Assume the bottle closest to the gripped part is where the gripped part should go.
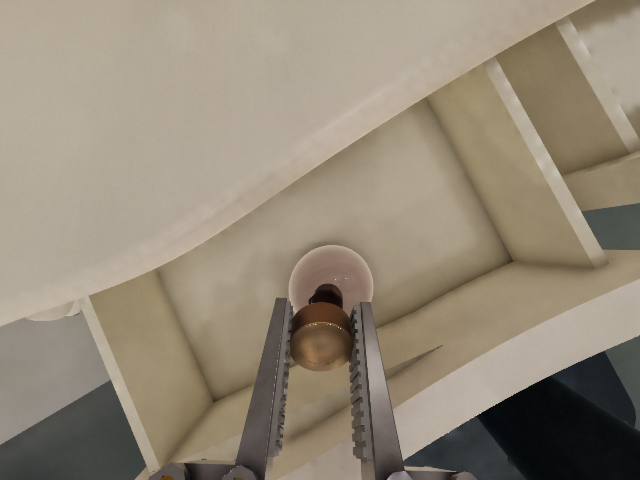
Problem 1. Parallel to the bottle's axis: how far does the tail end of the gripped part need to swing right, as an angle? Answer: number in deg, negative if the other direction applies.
-5
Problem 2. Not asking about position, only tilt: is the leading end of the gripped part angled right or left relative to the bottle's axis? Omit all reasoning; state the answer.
Left
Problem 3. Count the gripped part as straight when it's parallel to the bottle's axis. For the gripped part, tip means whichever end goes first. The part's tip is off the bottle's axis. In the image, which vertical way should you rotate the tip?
Down
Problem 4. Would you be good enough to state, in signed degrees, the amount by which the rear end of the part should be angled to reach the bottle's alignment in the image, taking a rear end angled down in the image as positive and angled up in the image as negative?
-25°
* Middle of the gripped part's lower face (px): (321, 325)
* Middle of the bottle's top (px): (325, 306)
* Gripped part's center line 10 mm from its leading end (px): (321, 341)
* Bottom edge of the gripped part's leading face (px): (321, 347)
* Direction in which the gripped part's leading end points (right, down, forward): [0.00, -0.40, 0.92]
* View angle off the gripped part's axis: 42°
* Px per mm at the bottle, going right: 1.5
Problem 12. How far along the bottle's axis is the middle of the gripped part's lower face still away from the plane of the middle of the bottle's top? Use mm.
Unclear when looking along the axis: probably 33 to 51 mm. A look from the side would help.
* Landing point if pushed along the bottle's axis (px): (326, 306)
